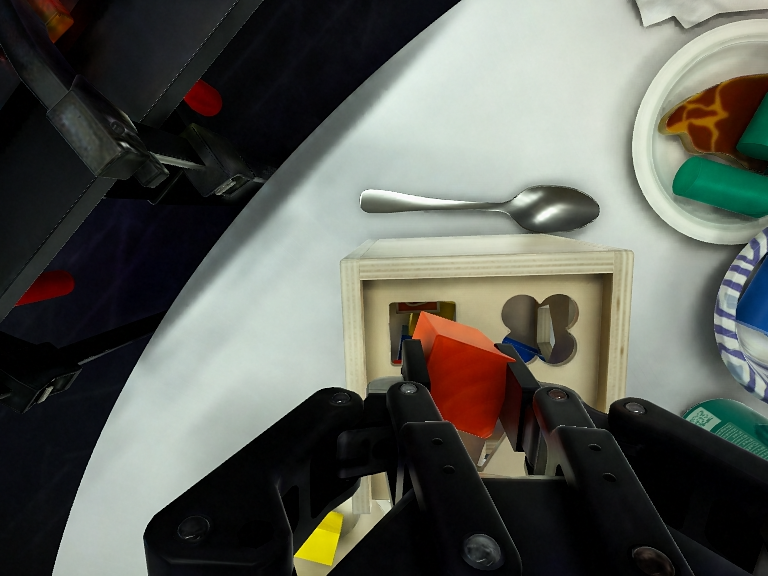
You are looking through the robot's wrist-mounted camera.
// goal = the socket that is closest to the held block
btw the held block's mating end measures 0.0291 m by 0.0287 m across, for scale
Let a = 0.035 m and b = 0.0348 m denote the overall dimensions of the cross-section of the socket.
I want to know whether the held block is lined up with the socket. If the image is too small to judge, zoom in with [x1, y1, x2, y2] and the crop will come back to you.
[290, 220, 510, 440]
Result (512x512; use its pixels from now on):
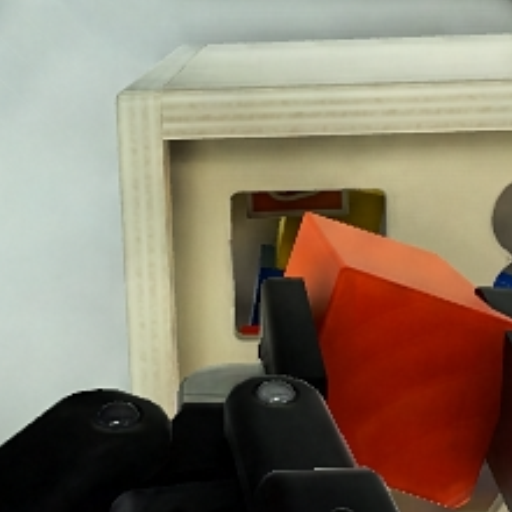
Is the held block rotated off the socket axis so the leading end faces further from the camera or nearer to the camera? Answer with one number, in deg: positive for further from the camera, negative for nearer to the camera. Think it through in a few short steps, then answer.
If it were straight, the held block would be seen about 18° from end-on
It's seen about 14° from end-on
Its tail end leans 18 - 14 = 4° nearer to the camera, so its leading end points further from the camera
So: 4
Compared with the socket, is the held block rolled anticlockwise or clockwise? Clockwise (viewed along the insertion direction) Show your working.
Across its leading end, its midline runs from (327, 367) to (372, 232)
Matched to the socket, that would run from (351, 370) to (348, 228)
So it's rolled about 20° clockwise
So: clockwise
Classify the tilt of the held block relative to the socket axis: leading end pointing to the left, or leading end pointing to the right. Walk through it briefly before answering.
Leading end at (350, 299)
50 mm back along its center line: (392, 369)
If it were straight, that would be at (372, 400)
The difference has a component of 24.0 px to the right
At about 6.55 px/mm, that's 24.0 / 6.55 = 3.7 mm
Its tail end leans asin(3.7 / 50) = 4° that way, so its leading end points to the left
So: left
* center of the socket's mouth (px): (309, 266)
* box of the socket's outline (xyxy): [229, 188, 387, 341]
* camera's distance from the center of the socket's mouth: 23.5 cm
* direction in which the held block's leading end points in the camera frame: [0.00, -0.08, 1.00]
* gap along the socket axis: 24.6 mm
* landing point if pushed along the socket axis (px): (342, 266)
